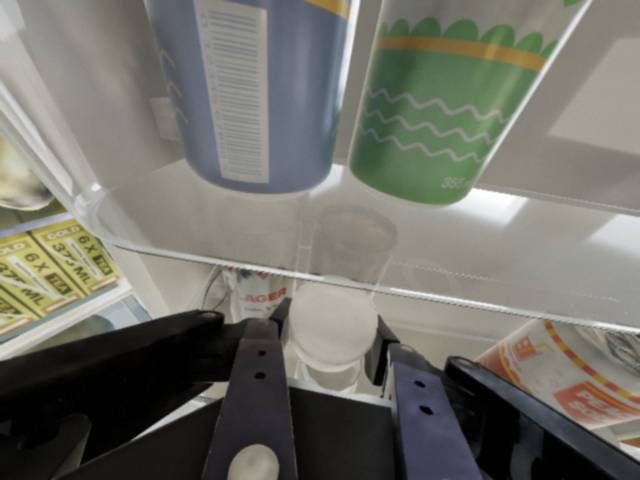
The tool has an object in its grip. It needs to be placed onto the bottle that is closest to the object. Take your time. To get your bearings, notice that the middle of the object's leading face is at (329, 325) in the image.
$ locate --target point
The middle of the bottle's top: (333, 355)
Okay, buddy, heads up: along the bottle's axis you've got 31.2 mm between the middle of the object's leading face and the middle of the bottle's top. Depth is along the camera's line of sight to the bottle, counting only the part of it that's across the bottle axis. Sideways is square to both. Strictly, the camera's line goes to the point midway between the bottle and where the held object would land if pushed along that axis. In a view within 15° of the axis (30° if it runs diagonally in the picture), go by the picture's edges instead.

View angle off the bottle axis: 25 degrees
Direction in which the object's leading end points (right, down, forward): [-0.09, 0.63, 0.77]
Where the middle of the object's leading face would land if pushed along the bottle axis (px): (320, 351)
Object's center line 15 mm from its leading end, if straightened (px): (334, 310)
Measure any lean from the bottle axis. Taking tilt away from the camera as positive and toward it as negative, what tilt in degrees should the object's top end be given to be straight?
+13°
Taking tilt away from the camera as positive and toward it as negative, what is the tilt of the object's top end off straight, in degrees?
-13°
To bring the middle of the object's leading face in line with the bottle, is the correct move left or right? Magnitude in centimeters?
Right, 0.84 cm
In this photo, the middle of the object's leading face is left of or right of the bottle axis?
Left
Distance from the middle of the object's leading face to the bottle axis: 0.85 cm
